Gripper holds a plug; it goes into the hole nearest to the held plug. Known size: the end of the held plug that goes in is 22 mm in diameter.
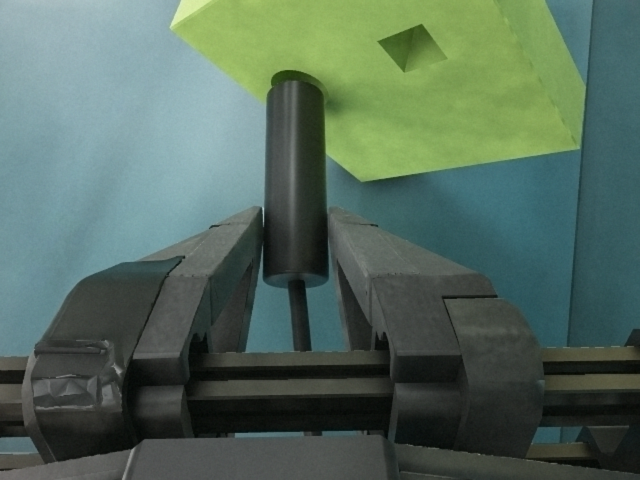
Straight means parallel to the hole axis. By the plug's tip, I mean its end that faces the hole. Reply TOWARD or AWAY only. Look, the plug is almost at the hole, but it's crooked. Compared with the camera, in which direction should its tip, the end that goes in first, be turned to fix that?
TOWARD
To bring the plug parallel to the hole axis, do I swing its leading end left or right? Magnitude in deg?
15° right
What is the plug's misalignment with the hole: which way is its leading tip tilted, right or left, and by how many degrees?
Left, 15 degrees
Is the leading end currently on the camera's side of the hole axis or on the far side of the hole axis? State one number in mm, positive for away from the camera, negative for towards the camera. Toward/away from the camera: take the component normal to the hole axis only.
-2.3
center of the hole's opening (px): (299, 90)
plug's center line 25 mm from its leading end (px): (295, 155)
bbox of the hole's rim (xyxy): [270, 69, 328, 108]
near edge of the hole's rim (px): (305, 72)
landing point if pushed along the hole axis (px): (298, 86)
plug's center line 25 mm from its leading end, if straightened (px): (277, 154)
